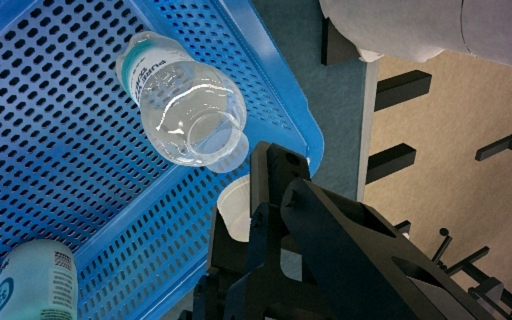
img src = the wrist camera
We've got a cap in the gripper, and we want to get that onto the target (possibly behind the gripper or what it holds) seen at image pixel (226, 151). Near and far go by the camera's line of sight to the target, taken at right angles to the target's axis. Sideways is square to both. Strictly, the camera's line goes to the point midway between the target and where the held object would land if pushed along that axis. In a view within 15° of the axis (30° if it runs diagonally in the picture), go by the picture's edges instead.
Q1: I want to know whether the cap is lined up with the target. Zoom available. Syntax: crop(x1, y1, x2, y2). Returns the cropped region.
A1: crop(150, 90, 340, 280)
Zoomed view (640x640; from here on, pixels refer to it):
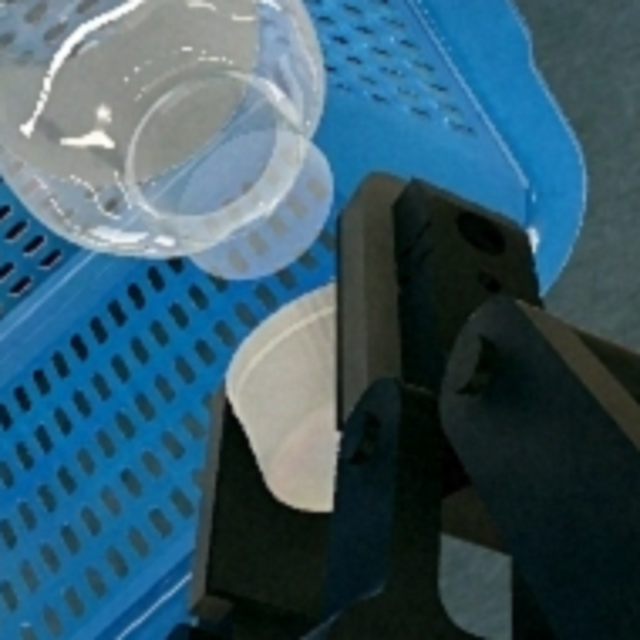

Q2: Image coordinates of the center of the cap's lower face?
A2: (341, 350)

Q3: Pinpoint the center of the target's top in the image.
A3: (257, 206)

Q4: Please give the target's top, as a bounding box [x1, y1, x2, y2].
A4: [177, 128, 333, 280]

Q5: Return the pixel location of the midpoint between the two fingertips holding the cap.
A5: (356, 342)

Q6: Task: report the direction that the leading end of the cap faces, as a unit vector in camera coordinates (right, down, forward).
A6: [-0.35, -0.73, 0.58]

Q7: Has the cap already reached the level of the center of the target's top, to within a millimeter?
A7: no

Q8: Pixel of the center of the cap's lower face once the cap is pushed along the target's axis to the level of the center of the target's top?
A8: (240, 229)

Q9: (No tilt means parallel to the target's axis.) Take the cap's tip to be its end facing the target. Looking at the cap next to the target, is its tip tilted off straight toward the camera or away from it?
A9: Its tip is tilted off toward the camera.

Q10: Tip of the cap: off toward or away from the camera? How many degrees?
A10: Toward, 13°

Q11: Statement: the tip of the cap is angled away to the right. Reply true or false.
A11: true

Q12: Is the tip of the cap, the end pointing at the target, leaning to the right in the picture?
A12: Yes

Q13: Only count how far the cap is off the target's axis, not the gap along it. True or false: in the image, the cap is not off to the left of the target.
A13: False

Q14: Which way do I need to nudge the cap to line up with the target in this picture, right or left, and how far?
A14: Right, 4 mm

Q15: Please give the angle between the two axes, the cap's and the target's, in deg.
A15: 19°

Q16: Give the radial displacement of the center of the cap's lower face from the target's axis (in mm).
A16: 4 mm
